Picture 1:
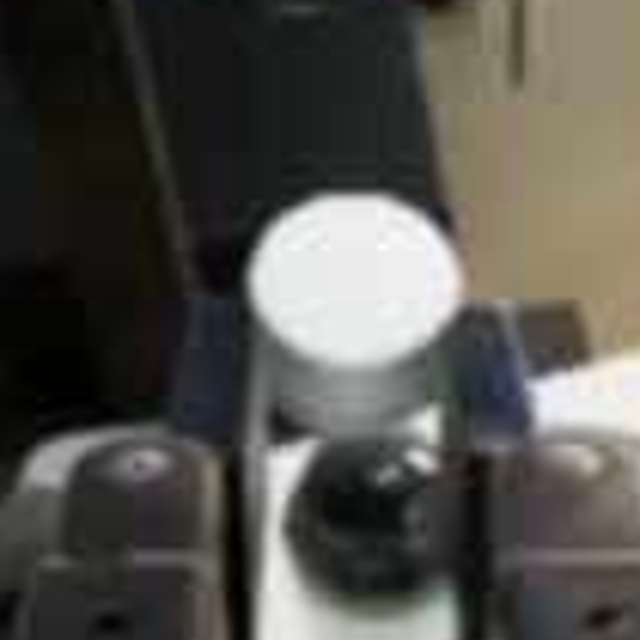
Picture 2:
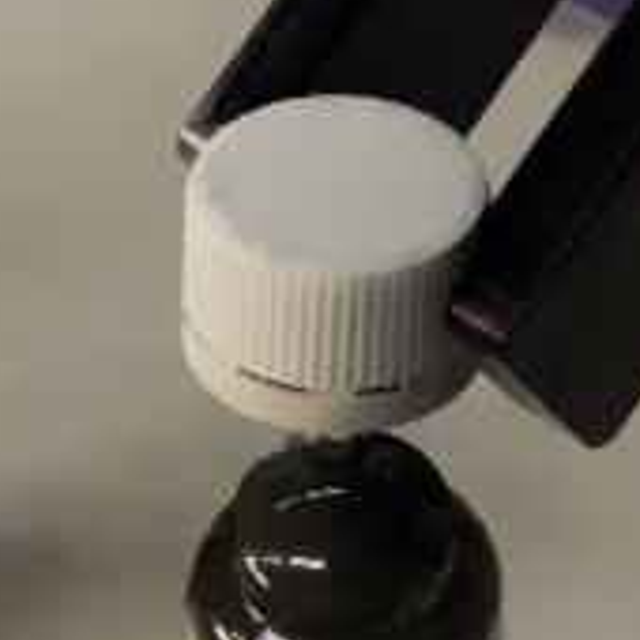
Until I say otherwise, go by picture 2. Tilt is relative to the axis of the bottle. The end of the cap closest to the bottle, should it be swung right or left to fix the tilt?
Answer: It should be swung right.
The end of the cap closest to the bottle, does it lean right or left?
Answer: It leans left.
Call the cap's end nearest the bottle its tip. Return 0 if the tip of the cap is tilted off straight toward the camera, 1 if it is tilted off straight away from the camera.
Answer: 0
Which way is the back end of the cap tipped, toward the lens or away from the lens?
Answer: Away from the lens
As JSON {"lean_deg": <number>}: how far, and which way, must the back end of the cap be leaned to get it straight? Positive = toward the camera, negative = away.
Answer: {"lean_deg": 12}
